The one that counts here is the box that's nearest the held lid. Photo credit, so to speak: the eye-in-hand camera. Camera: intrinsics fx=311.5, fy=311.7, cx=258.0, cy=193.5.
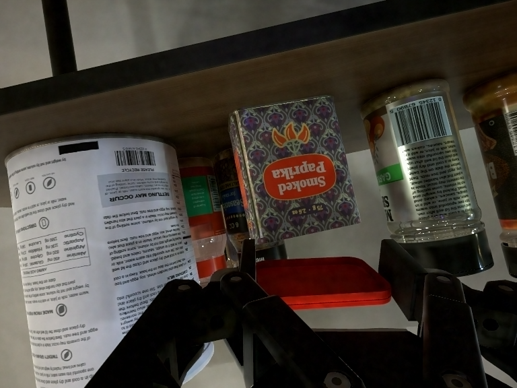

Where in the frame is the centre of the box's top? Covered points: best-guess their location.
(302, 232)
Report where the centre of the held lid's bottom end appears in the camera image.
(317, 273)
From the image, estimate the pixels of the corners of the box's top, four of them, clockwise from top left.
(250, 241), (338, 222), (365, 222), (256, 245)
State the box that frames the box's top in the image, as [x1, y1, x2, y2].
[250, 222, 365, 245]
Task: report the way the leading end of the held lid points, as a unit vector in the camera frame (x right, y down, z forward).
[-0.01, -0.99, -0.16]
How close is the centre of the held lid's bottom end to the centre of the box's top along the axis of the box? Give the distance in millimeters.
19.7 mm
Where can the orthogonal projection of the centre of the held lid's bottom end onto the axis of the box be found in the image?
(309, 264)
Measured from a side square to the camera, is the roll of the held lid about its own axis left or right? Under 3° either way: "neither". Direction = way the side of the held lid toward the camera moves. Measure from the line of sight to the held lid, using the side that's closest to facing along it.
right
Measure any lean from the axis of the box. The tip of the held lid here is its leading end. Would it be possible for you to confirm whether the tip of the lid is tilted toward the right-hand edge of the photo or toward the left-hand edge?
It is tilted toward the right-hand edge.
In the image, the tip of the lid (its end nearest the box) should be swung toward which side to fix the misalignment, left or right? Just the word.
left
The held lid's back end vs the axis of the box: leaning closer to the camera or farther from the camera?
farther
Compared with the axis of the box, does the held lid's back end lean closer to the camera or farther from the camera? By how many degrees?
13° farther
